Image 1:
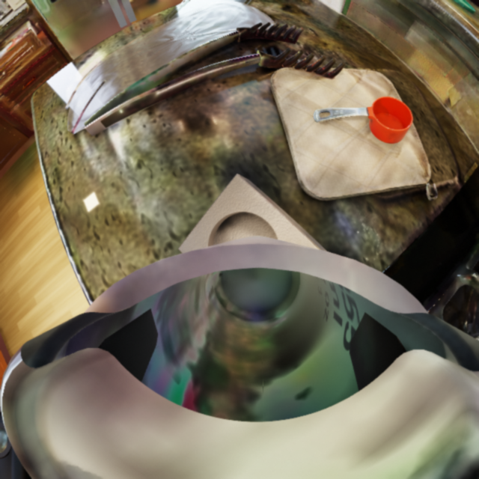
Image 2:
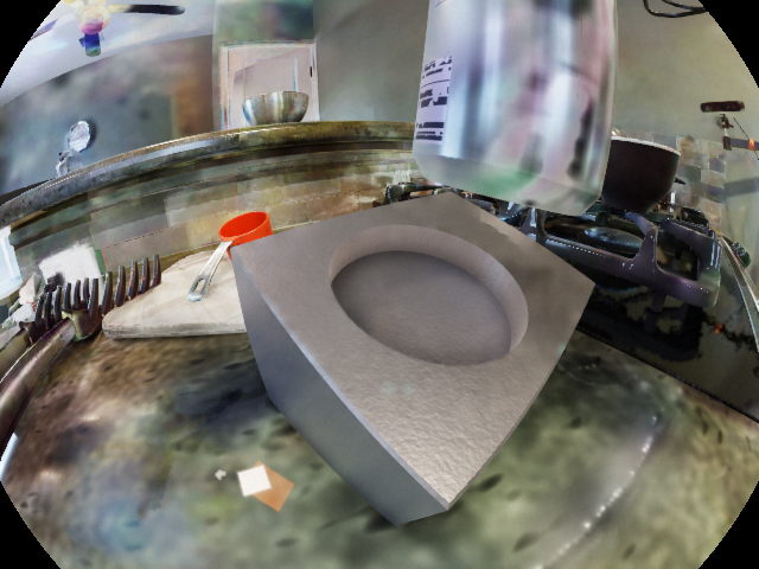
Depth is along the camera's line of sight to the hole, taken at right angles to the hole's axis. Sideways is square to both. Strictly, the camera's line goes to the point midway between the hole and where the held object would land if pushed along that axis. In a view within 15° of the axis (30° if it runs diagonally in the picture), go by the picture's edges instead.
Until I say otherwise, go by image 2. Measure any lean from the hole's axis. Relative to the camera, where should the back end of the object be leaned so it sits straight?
Toward the camera

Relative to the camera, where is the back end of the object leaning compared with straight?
Away from the camera

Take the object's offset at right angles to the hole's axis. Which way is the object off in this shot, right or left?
It's off to the right.

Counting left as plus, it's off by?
-10 mm

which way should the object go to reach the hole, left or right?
left

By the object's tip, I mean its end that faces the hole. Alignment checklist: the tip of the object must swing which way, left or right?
left

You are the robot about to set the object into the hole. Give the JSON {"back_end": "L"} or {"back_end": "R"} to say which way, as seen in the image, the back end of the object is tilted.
{"back_end": "L"}

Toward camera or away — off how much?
21 mm away from the camera.
